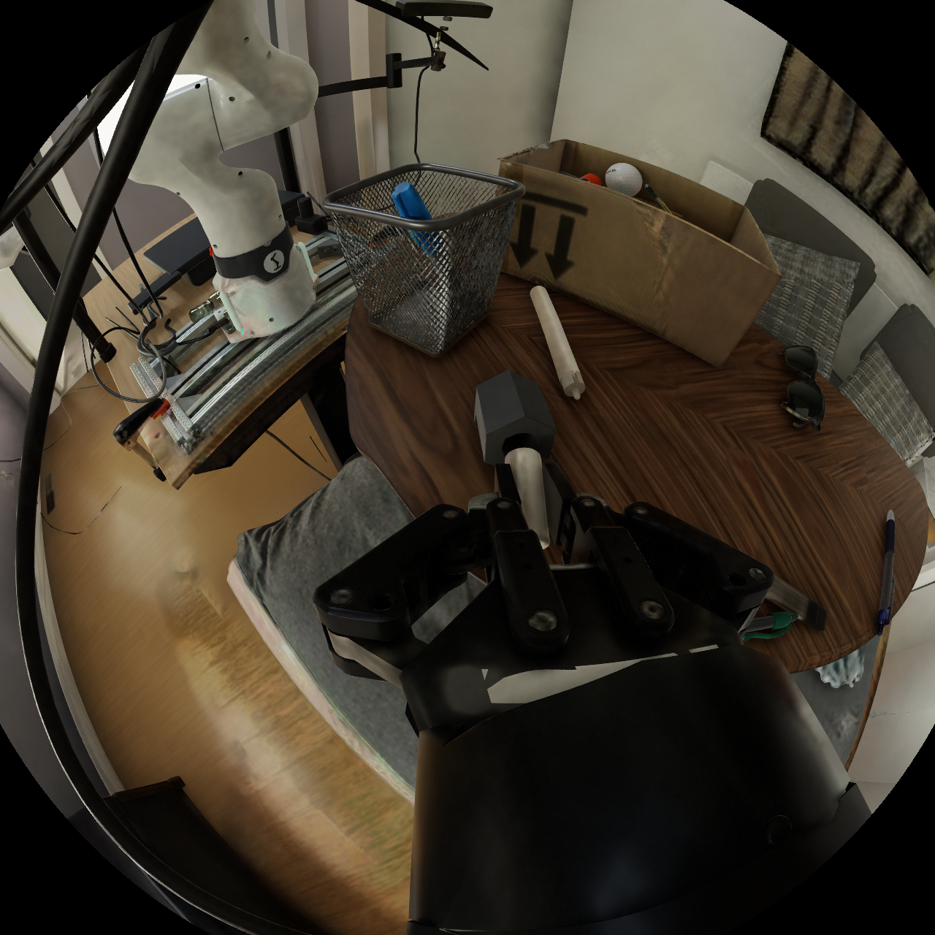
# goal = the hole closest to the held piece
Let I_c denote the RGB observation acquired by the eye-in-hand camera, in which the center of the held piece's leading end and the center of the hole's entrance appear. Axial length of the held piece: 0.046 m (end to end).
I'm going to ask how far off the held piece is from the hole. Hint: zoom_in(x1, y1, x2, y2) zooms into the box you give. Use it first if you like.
zoom_in(460, 400, 600, 540)
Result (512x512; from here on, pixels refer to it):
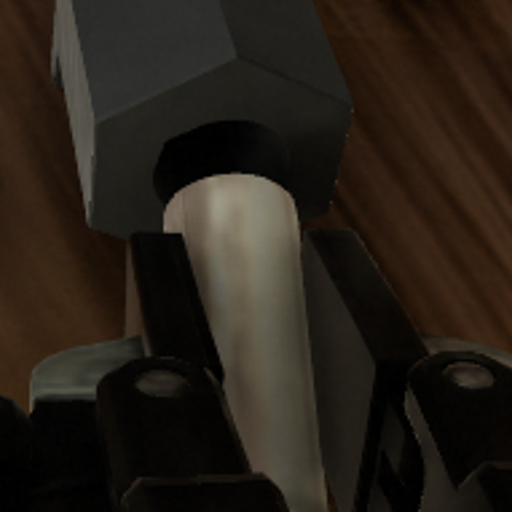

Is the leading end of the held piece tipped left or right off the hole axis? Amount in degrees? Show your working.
Leading end at (226, 204)
30 mm back along its center line: (245, 415)
If it were straight, that would be at (275, 388)
The difference has a component of 36.1 px left
At about 8.33 px/mm, that's 36.1 / 8.33 = 4.3 mm
Its tail end leans asin(4.3 / 30) = 8° that way, so its leading end points right
Answer: right, 8°

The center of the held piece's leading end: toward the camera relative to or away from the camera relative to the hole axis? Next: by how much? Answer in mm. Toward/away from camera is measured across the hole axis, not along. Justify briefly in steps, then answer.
Leading end at (226, 204), hole at (219, 169)
Gap along the axis ≈ 6.3 mm
Pushed straight in, it lands at (217, 171)
Its miss has a component of 1.0 px away from the camera
Scale that way ≈ 5.07 px/mm
Offset = 1.0 / 5.07 = 0.2 mm
Answer: away, 0.2 mm

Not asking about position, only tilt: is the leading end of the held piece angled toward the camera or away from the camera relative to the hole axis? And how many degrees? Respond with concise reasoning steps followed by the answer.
If it were straight, the held piece would be seen about 48° from end-on
It's seen about 59° from end-on
Its tail end leans 59 - 48 = 11° away from the camera, so its leading end points toward the camera
Answer: toward, 11°

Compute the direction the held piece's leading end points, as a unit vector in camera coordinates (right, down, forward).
[-0.01, -0.87, 0.50]

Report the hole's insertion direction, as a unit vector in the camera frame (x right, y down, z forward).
[-0.10, -0.74, 0.66]

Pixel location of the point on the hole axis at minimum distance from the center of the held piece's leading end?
(229, 203)
